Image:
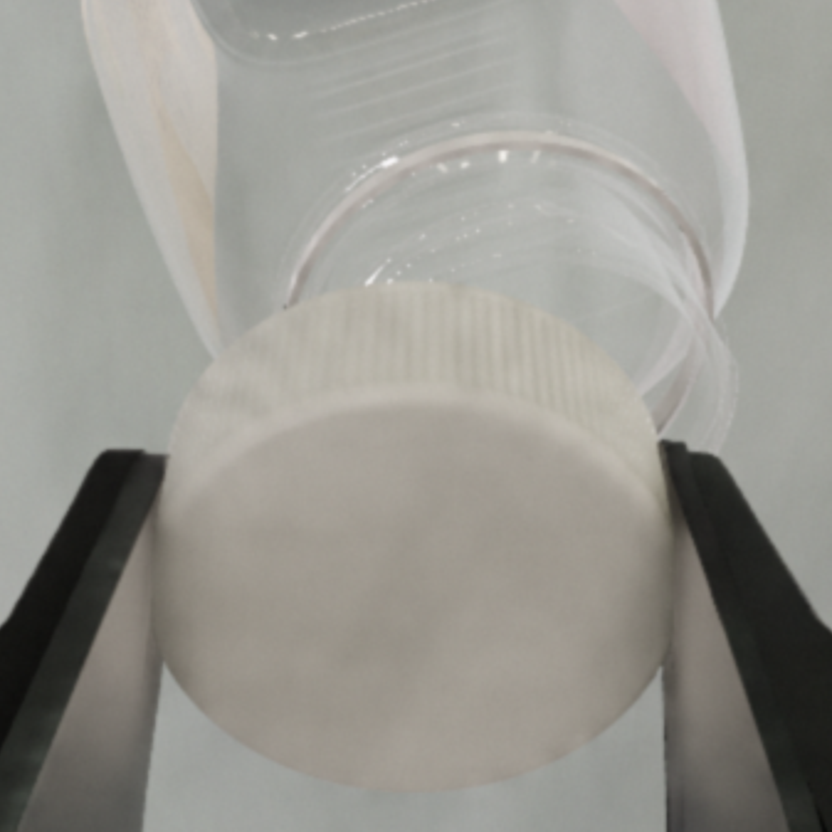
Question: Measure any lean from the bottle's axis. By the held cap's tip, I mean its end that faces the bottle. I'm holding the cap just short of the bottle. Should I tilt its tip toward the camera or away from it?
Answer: Toward the camera.

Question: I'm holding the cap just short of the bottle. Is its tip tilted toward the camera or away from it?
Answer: Away from the camera.

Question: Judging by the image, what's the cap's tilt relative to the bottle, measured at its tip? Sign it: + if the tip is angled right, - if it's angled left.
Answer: 7°

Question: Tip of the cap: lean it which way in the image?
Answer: Left

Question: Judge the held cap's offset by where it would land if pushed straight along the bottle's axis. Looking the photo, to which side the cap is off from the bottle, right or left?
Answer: Left
